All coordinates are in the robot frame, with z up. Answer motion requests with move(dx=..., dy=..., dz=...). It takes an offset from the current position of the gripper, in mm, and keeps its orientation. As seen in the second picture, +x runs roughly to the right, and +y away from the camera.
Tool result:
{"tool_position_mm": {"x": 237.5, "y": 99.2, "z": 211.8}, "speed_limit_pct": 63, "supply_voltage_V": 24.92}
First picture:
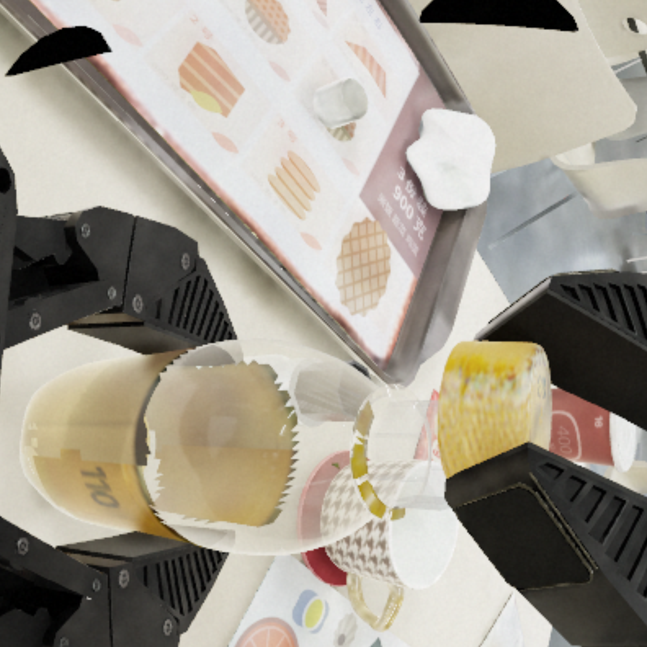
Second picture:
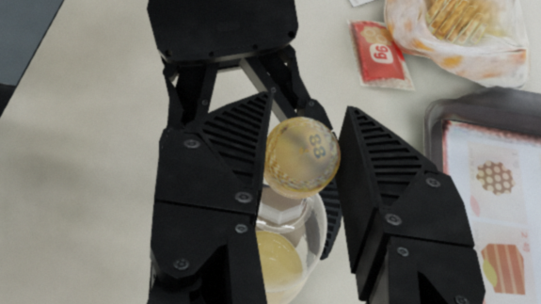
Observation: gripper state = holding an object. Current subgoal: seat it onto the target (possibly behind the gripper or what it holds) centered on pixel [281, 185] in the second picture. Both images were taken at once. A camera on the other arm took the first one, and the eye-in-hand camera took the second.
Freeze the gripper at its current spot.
move(dx=0.0, dy=0.0, dz=0.0)

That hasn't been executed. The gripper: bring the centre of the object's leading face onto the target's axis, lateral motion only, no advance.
move(dx=-4.6, dy=-9.2, dz=0.0)
